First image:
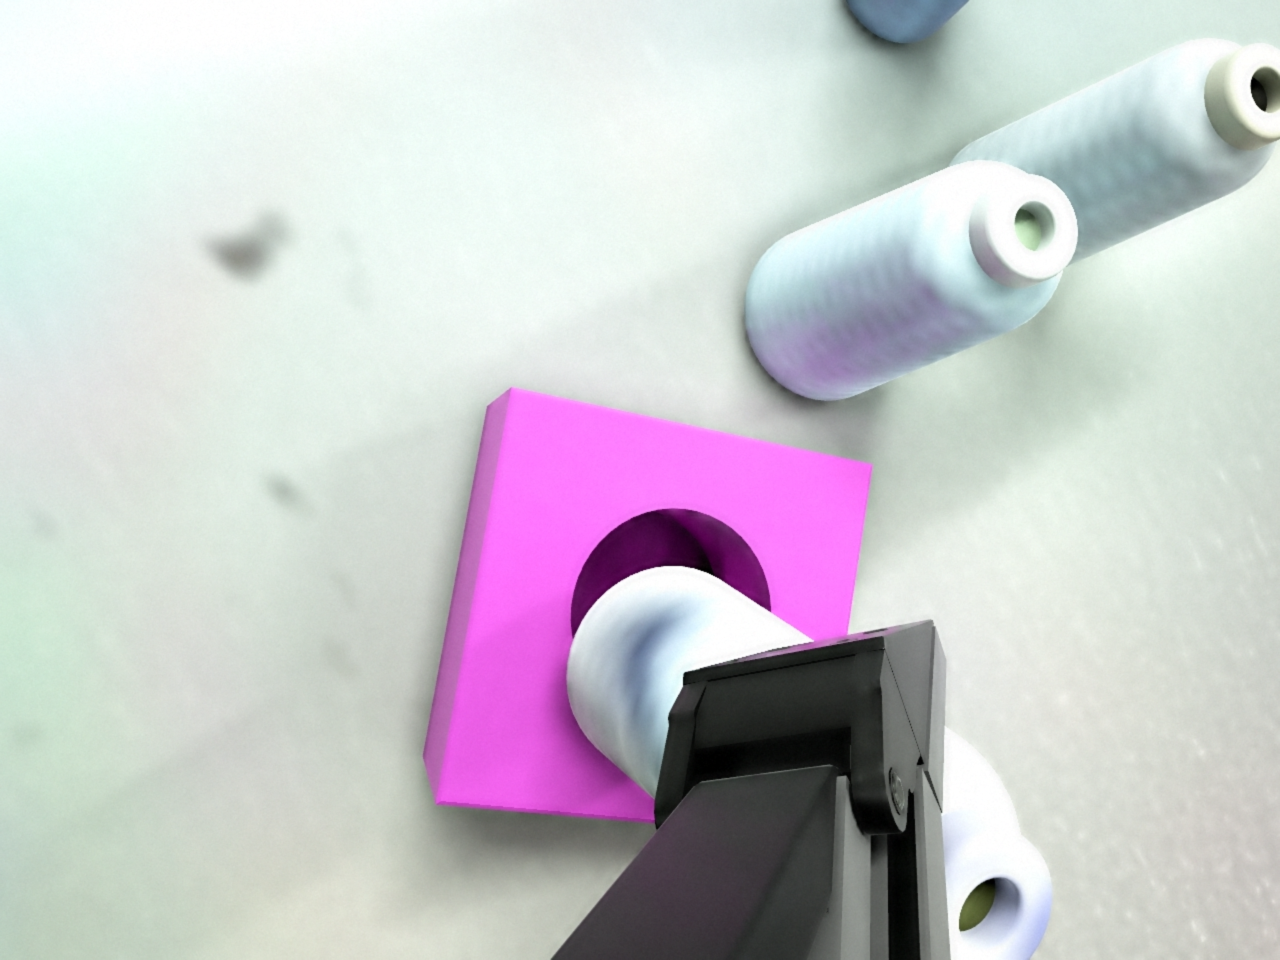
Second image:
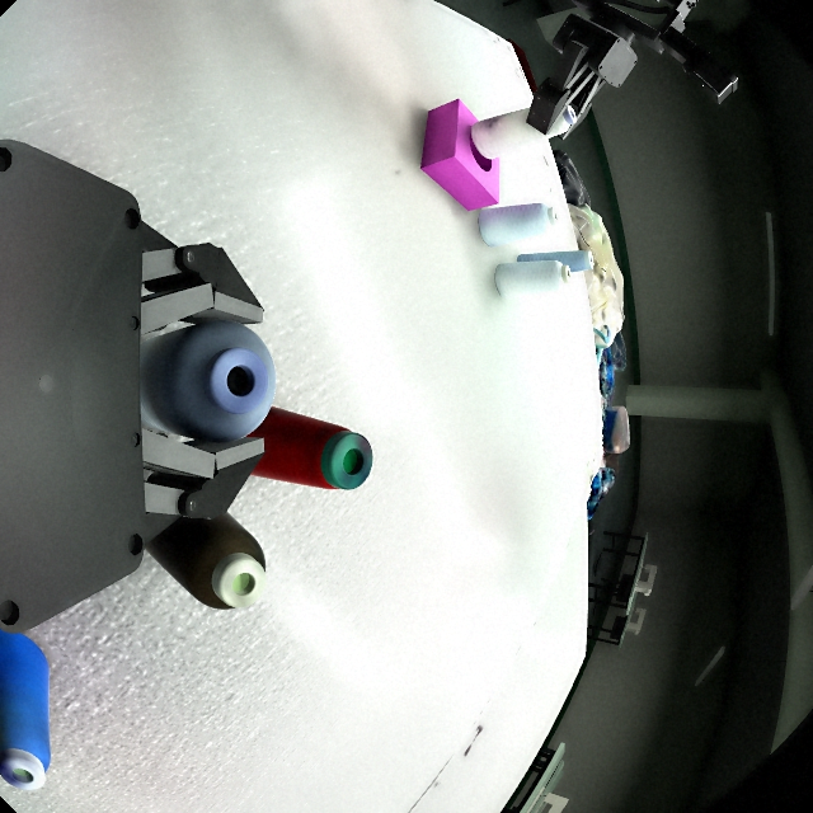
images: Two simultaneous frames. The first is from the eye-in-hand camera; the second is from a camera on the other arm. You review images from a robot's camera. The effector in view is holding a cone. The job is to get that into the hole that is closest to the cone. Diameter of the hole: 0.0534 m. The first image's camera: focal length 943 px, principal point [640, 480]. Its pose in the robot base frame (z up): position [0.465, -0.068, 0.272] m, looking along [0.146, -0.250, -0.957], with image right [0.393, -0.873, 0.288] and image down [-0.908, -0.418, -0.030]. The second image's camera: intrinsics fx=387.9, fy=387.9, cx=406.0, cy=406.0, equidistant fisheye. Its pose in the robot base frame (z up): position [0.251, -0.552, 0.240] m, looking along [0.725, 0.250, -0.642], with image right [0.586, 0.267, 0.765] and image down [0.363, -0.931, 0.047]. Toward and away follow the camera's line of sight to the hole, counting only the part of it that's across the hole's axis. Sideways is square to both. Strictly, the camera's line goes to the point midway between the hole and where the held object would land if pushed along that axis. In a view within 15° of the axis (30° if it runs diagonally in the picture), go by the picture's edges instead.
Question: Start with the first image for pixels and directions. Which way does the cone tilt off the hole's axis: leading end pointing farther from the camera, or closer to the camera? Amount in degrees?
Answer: Closer, 5.9°
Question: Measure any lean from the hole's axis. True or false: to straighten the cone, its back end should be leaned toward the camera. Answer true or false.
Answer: true
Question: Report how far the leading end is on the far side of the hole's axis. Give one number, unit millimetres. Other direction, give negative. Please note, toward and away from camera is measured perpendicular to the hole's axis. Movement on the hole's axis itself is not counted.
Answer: -1.6
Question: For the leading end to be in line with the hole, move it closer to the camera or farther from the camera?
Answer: Farther
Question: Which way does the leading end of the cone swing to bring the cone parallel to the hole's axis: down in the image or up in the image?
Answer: Down
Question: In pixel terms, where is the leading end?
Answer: [661, 664]
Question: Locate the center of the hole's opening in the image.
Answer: [674, 614]
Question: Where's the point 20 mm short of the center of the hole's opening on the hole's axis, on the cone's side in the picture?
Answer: [701, 623]
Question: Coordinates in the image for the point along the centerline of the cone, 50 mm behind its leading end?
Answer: [757, 737]
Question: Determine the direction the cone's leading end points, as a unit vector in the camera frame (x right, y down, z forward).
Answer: [-0.34, -0.09, 0.94]
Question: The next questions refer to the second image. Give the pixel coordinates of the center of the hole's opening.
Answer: [481, 151]
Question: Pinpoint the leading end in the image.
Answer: [483, 140]
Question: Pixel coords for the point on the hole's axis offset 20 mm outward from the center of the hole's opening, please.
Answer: [495, 147]
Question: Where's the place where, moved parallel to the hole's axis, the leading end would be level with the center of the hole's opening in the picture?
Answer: [476, 143]
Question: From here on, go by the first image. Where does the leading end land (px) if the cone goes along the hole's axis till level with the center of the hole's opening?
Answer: [649, 658]
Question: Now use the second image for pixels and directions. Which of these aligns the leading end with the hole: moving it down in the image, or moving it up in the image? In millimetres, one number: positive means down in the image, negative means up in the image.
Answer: 11.7
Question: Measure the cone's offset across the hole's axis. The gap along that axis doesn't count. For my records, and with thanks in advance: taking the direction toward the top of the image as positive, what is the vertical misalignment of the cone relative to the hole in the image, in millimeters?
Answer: +11.7 mm
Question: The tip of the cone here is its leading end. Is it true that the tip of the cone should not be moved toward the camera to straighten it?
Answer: No
